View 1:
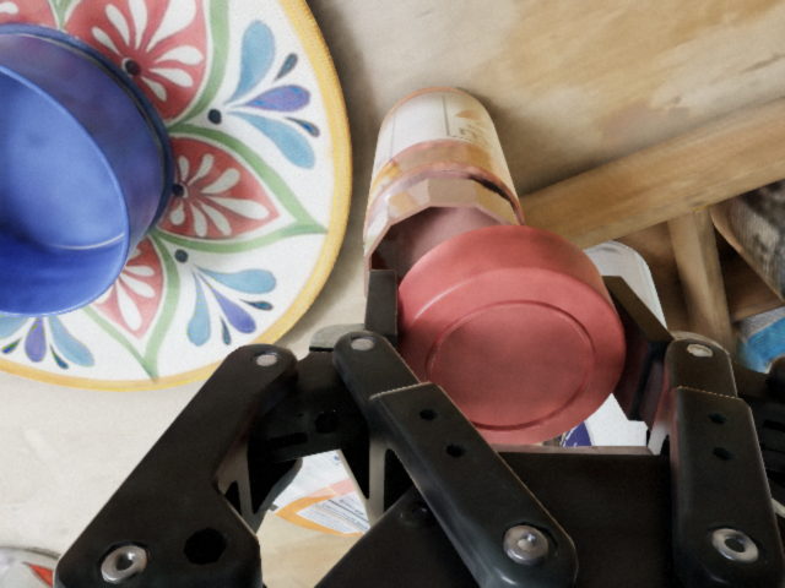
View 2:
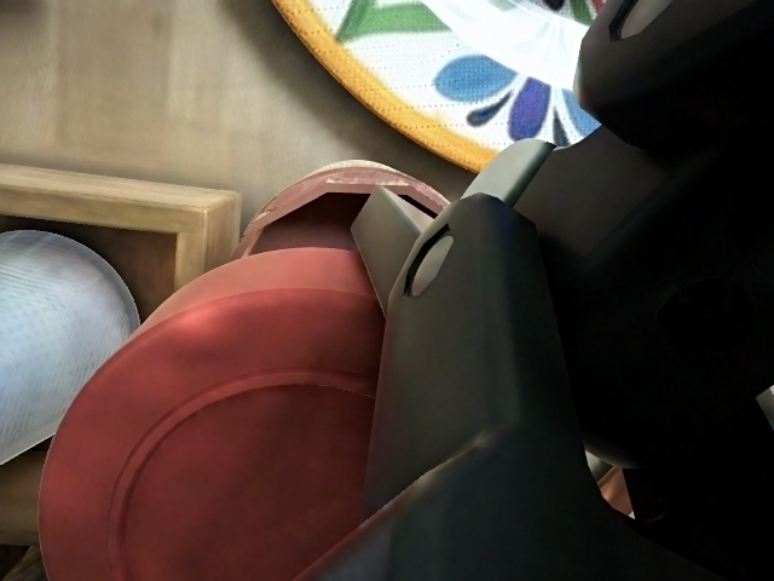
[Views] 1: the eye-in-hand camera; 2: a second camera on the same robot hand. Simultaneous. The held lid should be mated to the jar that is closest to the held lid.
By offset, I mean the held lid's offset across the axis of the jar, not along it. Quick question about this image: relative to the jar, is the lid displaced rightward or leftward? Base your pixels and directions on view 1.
It's displaced rightward.
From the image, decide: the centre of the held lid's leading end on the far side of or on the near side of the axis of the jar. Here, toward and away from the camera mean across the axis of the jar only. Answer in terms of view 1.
far side
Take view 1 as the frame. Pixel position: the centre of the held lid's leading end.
(497, 321)
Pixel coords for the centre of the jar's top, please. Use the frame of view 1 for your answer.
(447, 279)
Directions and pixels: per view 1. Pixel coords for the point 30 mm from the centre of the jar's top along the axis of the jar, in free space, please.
(454, 342)
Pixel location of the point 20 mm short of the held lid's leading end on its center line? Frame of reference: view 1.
(510, 370)
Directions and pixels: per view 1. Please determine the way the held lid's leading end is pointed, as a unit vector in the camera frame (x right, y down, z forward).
[0.00, -0.55, 0.84]
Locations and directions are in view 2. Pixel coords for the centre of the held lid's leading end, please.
(317, 454)
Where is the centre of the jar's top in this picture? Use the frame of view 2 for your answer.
(363, 336)
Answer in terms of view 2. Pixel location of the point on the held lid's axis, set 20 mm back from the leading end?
(305, 551)
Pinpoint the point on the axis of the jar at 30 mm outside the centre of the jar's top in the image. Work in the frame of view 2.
(368, 415)
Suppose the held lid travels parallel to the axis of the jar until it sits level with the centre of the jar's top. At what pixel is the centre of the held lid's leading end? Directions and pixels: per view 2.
(324, 394)
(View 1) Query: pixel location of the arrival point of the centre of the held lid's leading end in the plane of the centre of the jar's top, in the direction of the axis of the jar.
(488, 280)
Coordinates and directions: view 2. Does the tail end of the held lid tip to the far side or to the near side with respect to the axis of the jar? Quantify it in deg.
far side, 0.9°
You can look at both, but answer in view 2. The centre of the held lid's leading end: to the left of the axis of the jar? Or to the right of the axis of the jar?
left
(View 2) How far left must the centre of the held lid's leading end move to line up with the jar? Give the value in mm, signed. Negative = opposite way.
-6
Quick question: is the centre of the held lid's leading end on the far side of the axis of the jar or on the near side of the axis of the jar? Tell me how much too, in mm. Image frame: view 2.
far side, 10 mm
